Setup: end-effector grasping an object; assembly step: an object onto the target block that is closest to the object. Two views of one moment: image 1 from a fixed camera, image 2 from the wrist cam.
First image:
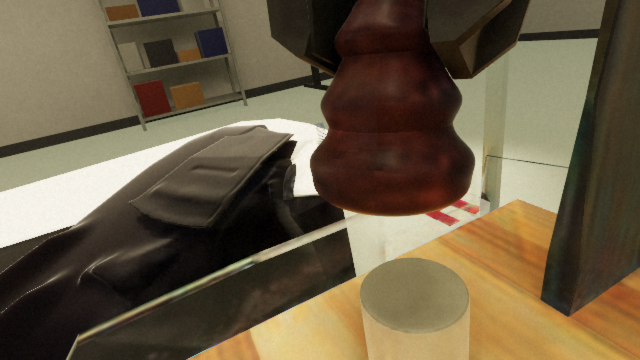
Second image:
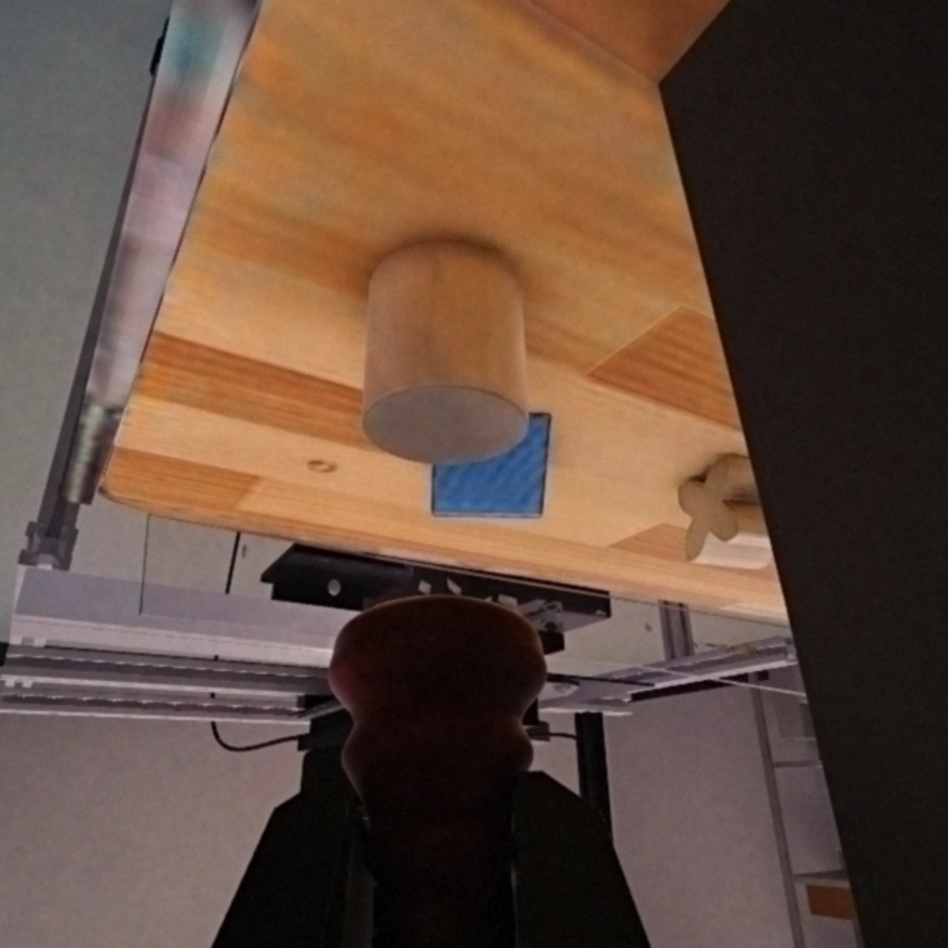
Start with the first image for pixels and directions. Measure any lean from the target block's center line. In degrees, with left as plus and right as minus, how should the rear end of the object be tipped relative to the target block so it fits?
+4°

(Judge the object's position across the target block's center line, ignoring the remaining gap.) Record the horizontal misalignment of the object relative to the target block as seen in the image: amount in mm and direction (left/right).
3.8 mm left

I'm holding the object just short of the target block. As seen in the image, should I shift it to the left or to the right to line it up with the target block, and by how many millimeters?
To the right, 3.8 mm

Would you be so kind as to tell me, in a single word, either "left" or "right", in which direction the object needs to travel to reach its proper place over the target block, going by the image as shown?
right

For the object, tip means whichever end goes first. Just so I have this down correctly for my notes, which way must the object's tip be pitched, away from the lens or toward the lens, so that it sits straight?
Away

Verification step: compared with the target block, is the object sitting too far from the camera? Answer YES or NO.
NO
